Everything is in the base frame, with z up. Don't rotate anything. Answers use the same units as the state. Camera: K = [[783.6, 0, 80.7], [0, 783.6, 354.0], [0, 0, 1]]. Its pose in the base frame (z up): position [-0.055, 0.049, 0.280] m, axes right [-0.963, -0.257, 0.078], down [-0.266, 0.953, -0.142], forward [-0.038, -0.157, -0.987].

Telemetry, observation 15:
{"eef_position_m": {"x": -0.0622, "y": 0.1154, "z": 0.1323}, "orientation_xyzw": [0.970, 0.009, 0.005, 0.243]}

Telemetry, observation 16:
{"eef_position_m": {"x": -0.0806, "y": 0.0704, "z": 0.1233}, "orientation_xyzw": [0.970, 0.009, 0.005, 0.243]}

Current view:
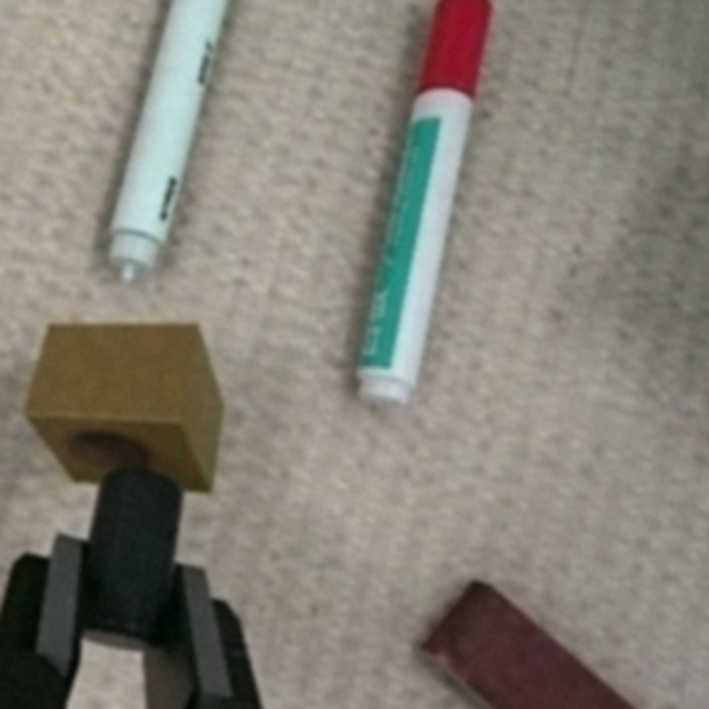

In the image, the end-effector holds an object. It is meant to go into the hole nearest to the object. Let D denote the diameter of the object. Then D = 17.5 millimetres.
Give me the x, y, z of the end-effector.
{"x": -0.0806, "y": 0.0704, "z": 0.1233}
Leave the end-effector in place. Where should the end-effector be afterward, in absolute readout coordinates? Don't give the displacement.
{"x": -0.0806, "y": 0.0704, "z": 0.1233}
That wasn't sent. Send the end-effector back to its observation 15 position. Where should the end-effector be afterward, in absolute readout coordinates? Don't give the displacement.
{"x": -0.0622, "y": 0.1154, "z": 0.1323}
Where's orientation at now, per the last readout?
[0.970, 0.009, 0.005, 0.243]
